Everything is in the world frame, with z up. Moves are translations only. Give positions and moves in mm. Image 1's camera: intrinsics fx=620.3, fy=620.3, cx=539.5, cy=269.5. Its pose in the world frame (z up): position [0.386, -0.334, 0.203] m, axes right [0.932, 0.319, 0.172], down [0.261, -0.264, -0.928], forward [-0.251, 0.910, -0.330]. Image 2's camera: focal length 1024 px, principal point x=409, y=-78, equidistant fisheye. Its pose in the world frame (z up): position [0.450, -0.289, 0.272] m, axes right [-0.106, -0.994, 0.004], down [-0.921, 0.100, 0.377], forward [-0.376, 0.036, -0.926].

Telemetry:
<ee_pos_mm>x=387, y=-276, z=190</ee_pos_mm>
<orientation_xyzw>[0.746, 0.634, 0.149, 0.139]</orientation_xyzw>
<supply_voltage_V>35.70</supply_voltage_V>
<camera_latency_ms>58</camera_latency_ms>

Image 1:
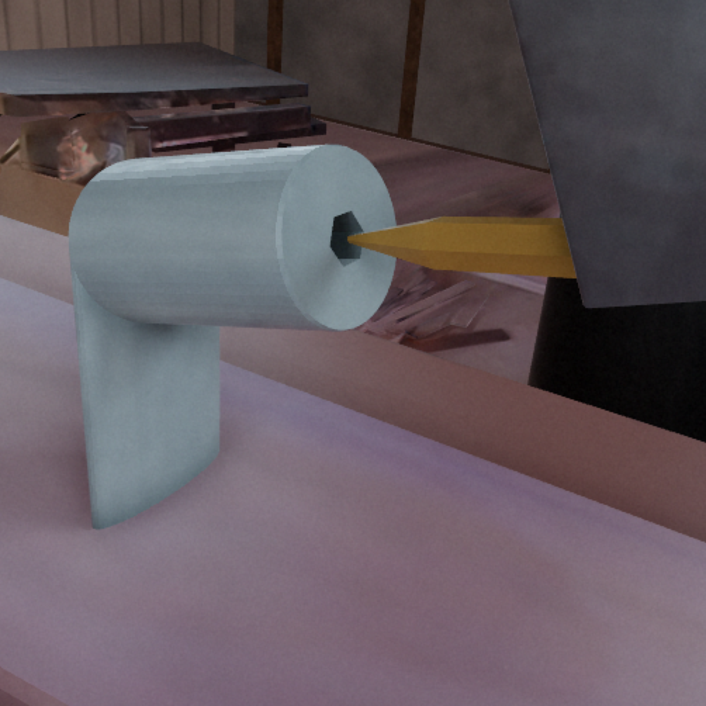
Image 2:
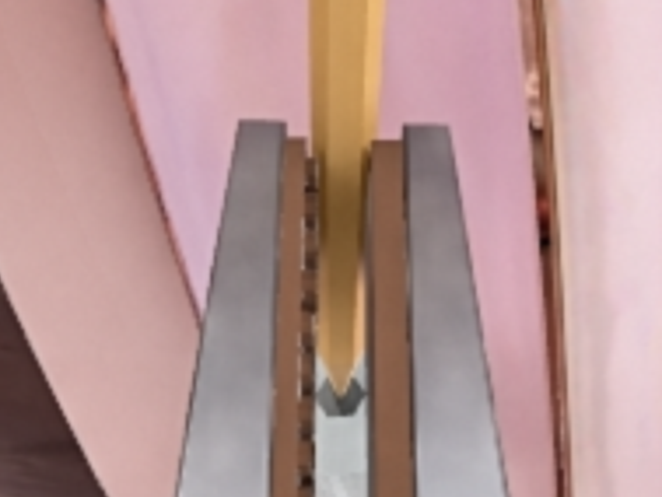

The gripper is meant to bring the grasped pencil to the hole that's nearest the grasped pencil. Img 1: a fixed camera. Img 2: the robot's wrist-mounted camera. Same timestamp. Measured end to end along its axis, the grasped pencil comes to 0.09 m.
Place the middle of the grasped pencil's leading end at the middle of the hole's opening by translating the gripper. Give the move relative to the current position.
x=0, y=0, z=0
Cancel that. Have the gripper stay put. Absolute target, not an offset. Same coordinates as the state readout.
x=387, y=-276, z=190
